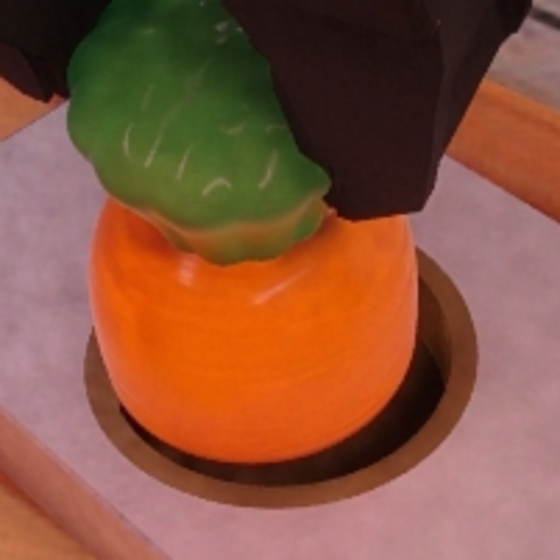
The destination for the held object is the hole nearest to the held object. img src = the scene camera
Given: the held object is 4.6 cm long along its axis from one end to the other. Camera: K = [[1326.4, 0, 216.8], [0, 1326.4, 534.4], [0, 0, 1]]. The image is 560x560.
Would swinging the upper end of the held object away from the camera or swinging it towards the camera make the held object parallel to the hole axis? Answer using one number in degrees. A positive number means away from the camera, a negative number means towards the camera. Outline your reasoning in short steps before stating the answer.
Bottom at [258, 332]
30 mm back along its center line: [234, 151]
If it were straight, that would be at [246, 128]
The difference has a component of 20.2 px towards the camera
At about 6.57 px/mm, that's 20.2 / 6.57 = 3.1 mm
Its upper end leans asin(3.1 / 30) = 6° that way, so its bottom points away from the camera
Answer: 6
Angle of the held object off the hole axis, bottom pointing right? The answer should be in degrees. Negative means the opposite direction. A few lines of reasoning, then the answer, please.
Bottom at [258, 332]
30 mm back along its center line: [234, 151]
If it were straight, that would be at [246, 128]
The difference has a component of 12.7 px left
At about 9.96 px/mm, that's 12.7 / 9.96 = 1.3 mm
Its upper end leans asin(1.3 / 30) = 2° that way, so its bottom points right
Answer: 2
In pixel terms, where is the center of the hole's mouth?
[278, 346]
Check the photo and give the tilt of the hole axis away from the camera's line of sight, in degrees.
42
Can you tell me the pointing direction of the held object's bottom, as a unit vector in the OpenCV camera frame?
[0.11, 0.47, 0.88]
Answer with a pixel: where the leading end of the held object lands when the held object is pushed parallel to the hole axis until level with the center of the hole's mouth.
[260, 351]
